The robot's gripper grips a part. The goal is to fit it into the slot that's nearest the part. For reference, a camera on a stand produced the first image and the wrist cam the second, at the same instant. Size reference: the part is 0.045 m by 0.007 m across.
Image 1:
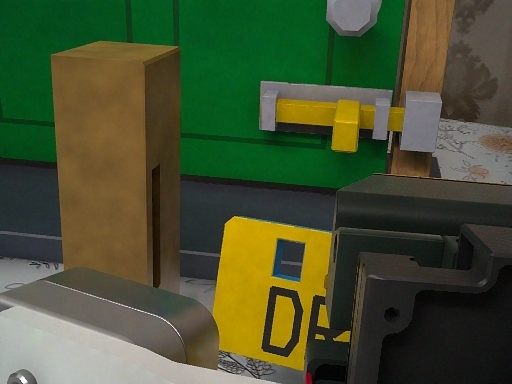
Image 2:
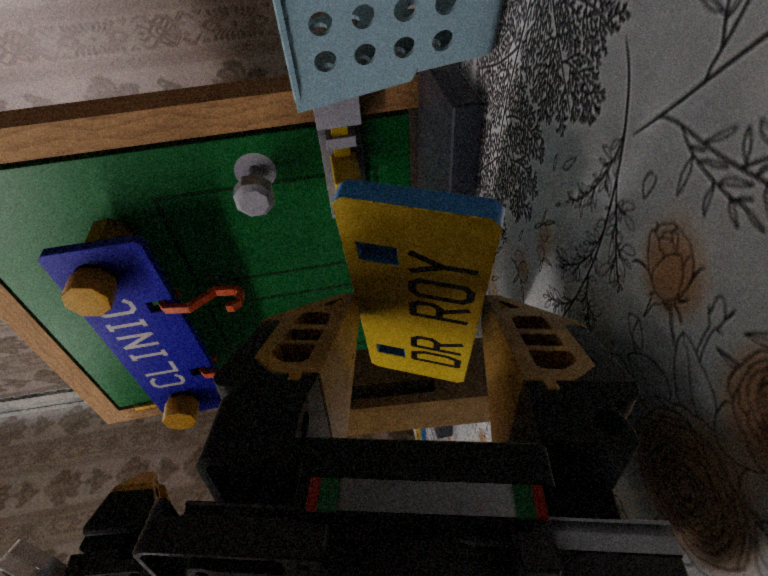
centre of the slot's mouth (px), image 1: x=156, y=230
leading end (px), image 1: x=220, y=280
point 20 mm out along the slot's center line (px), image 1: x=212, y=237
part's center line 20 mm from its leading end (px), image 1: x=275, y=291
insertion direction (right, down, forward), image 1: [-0.98, -0.11, 0.17]
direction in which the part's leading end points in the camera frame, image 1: [-0.92, -0.14, 0.36]
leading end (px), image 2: x=418, y=367
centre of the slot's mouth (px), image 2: x=391, y=389
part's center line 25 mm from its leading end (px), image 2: x=418, y=347
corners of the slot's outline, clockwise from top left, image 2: x=347, y=386, x=433, y=378, x=435, y=391, x=348, y=400
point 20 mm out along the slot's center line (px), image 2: x=389, y=369
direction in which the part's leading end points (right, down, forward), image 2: [0.07, 0.50, 0.86]
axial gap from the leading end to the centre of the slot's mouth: 24.1 mm
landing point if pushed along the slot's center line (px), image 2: x=418, y=392
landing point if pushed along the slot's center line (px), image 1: x=153, y=271

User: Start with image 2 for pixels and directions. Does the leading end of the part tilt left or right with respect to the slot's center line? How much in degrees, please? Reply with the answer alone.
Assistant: 1° right

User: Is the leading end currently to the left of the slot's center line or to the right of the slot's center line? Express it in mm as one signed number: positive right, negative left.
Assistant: +14.2

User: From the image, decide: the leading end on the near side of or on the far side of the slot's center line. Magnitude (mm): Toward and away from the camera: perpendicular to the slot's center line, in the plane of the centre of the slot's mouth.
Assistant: 2.3 mm to the near side

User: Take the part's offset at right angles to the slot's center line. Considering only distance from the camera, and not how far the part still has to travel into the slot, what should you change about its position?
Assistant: Move it farther from the camera

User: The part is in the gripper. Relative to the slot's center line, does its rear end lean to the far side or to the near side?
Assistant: near side

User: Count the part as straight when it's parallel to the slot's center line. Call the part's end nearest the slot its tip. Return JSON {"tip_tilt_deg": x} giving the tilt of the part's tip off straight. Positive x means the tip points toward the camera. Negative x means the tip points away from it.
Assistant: {"tip_tilt_deg": -12}

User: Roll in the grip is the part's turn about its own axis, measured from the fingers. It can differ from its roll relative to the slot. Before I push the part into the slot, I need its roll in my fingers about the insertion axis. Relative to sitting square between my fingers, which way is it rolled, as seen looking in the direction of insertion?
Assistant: Clockwise

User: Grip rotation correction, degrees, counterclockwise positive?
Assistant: +11°

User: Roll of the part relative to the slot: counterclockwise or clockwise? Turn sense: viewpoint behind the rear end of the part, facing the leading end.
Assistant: clockwise

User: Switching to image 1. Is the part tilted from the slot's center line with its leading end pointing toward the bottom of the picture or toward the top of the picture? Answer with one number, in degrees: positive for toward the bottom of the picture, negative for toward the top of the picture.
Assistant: -4

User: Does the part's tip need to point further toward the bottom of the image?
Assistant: Yes

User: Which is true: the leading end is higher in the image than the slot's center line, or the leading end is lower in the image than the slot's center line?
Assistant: lower

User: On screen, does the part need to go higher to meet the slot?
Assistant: Yes
